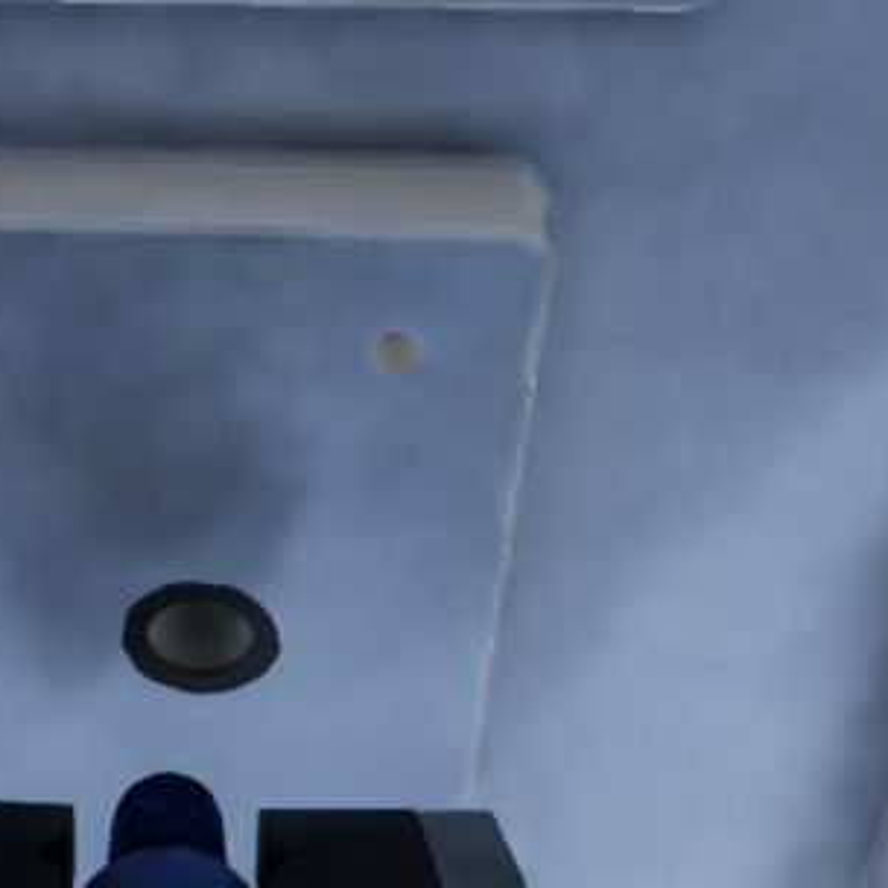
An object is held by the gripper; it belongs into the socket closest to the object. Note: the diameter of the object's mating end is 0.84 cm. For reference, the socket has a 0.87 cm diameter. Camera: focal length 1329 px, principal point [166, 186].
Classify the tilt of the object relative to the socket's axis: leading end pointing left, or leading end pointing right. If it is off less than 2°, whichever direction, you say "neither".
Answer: neither

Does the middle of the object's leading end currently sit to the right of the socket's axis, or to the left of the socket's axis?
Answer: Left

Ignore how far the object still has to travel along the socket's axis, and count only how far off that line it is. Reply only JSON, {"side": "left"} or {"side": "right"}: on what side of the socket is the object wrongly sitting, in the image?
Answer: {"side": "left"}

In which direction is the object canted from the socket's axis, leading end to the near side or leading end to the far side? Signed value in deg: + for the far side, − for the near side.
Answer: 33

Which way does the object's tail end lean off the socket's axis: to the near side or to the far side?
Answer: Near side

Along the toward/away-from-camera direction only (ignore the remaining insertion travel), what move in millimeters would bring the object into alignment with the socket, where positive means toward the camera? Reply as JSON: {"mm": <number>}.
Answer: {"mm": 4.3}
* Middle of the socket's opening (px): [200, 639]
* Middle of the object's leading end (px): [167, 826]
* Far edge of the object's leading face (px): [165, 885]
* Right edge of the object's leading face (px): [224, 829]
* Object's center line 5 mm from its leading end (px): [165, 853]
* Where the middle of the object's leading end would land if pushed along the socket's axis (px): [175, 676]
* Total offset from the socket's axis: 4.8 mm
